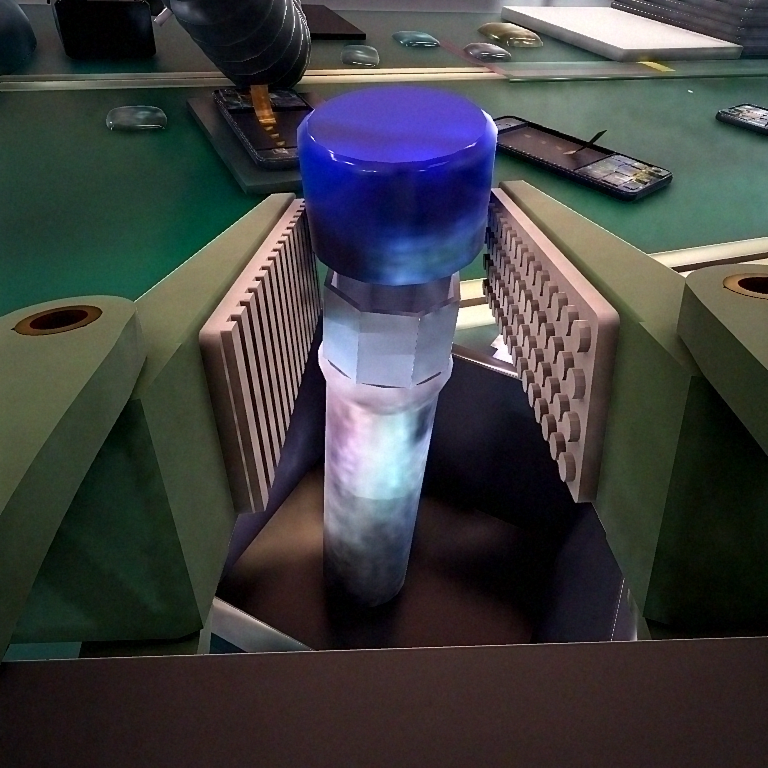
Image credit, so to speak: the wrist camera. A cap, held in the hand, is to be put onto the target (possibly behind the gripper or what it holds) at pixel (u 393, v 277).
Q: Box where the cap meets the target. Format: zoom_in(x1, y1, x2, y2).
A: zoom_in(270, 30, 570, 330)
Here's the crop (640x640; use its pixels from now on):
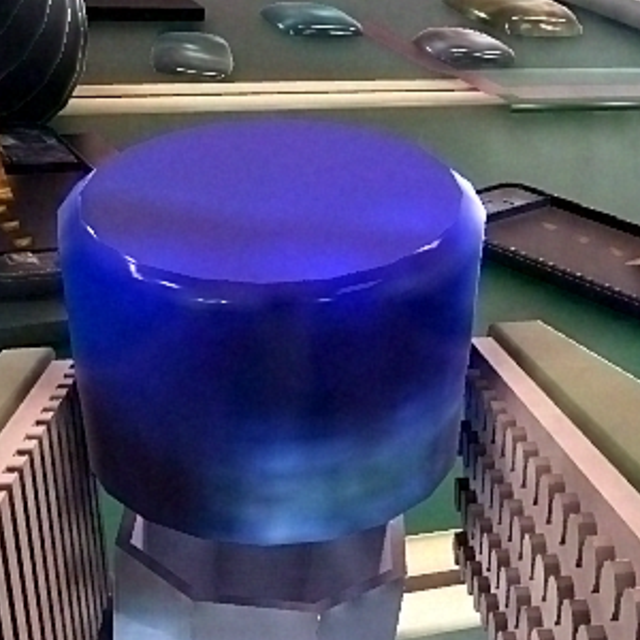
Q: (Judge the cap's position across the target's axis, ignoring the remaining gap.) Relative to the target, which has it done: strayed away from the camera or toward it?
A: away
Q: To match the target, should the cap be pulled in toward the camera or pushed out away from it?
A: Pulled in
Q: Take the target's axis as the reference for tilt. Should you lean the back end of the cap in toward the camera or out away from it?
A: away
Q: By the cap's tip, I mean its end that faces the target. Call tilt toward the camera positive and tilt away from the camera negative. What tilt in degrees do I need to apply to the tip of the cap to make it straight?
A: +6°
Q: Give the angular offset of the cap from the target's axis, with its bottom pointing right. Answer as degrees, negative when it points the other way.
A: 5
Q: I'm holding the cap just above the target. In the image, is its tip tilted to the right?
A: Yes
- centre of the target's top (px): (264, 527)
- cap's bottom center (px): (271, 430)
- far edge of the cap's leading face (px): (279, 336)
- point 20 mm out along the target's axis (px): (285, 321)
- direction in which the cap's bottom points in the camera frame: [0.02, 0.69, 0.73]
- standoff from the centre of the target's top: 8.9 mm
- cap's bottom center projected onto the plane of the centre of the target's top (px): (262, 515)
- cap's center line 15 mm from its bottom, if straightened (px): (287, 265)
